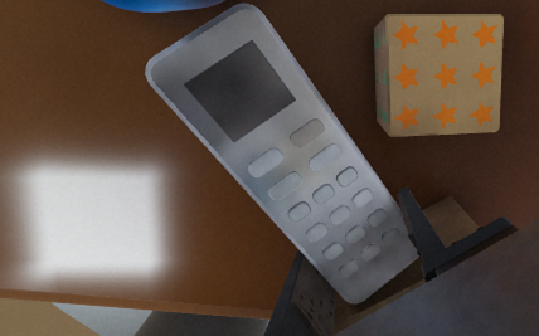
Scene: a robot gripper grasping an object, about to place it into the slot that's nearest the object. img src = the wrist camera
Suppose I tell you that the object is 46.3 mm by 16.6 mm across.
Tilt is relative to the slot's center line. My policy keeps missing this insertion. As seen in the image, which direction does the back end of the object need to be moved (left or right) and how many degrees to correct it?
Right, 7 degrees

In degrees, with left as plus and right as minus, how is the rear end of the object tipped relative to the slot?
+7°

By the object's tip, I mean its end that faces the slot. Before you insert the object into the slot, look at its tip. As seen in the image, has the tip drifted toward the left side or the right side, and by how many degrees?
The right side, 7 degrees

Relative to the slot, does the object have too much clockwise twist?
No.

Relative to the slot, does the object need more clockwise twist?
Yes.

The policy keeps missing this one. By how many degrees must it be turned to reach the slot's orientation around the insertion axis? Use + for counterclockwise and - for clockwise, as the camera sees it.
-9°

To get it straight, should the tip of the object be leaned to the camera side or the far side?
Lean it 10° to the camera side.

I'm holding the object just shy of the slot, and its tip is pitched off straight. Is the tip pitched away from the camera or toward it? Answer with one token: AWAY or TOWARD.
AWAY

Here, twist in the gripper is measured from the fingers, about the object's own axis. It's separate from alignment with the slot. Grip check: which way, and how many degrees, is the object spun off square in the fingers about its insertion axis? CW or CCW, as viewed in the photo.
CCW 12°

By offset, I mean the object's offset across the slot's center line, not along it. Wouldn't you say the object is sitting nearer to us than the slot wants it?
No

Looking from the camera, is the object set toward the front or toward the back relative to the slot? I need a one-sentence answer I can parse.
It is set toward the back.

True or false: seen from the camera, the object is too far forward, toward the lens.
False
